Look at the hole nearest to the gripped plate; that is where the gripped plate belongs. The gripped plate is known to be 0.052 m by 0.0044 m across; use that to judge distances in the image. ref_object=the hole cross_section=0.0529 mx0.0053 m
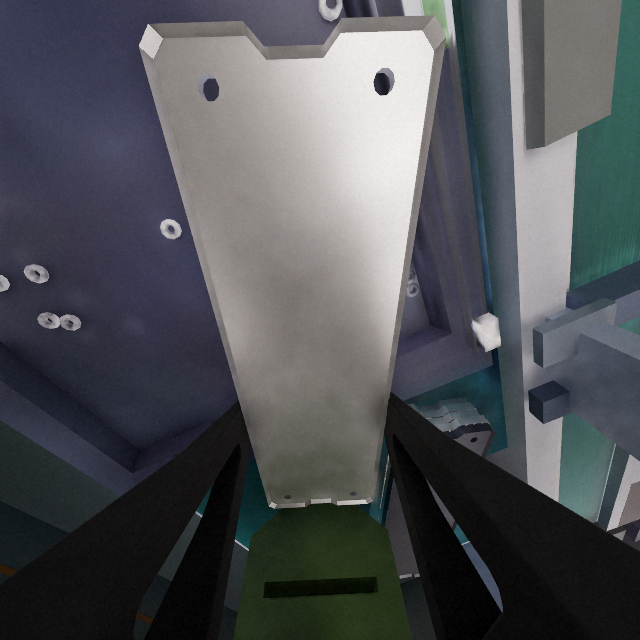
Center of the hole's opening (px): (320, 587)
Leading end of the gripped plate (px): (321, 501)
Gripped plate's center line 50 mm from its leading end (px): (317, 441)
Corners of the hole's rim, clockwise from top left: (264, 582), (376, 576), (379, 592), (262, 598)
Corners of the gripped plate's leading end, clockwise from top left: (273, 499), (369, 494), (371, 503), (272, 508)
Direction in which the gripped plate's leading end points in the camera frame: [0.03, 0.85, 0.52]
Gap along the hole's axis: 24 mm
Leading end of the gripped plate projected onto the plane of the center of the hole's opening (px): (322, 525)

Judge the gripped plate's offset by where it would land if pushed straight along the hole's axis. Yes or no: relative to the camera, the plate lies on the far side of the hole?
Yes

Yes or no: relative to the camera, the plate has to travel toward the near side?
Yes
